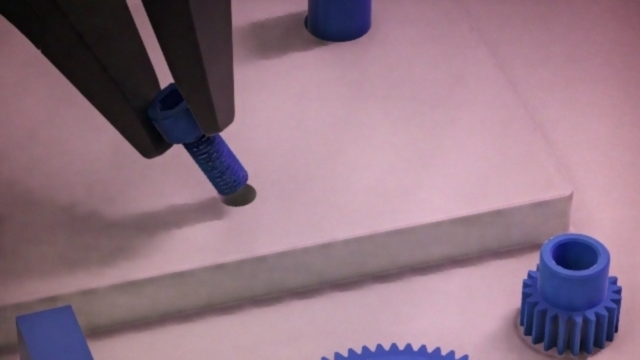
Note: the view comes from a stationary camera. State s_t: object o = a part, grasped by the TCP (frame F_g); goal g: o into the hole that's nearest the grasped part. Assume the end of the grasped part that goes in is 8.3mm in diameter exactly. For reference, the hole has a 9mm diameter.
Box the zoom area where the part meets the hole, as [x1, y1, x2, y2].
[150, 100, 340, 290]
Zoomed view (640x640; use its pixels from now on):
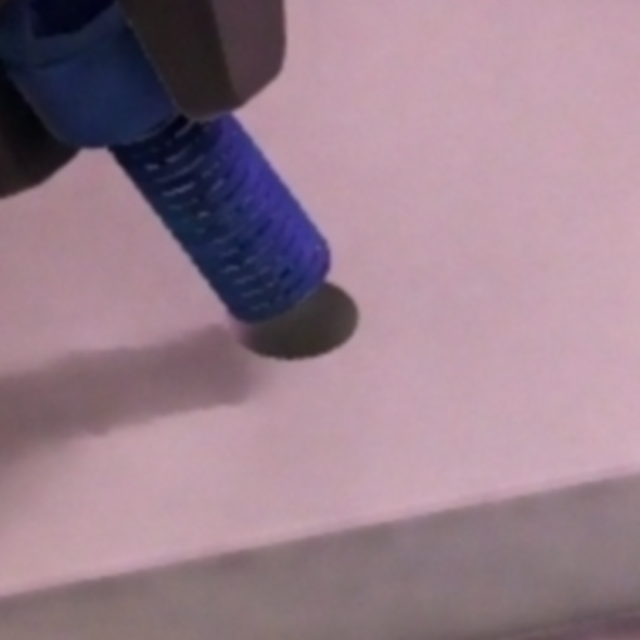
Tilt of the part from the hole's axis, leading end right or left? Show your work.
Leading end at [281, 282]
20 mm back along its center line: [139, 79]
If it were straight, that would be at [277, 48]
The difference has a component of 139.0 px left
At about 14.99 px/mm, that's 139.0 / 14.99 = 9.3 mm
Its top leans asin(9.3 / 20) = 28° that way, so its leading end points right
Answer: right
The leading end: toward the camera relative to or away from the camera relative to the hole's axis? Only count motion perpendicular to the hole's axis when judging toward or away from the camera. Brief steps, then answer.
Leading end at [281, 282], hole at [291, 316]
Gap along the axis ≈ 5.7 mm
Pushed straight in, it lands at [282, 346]
Its miss has a component of 30.3 px toward the camera
Scale that way ≈ 9.17 px/mm
Offset = 30.3 / 9.17 = 3.3 mm
Answer: toward
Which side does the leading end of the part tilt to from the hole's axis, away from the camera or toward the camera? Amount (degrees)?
1 degree away
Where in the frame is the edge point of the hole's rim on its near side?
[292, 357]
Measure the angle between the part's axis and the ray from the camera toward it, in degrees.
56
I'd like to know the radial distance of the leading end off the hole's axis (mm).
3.4
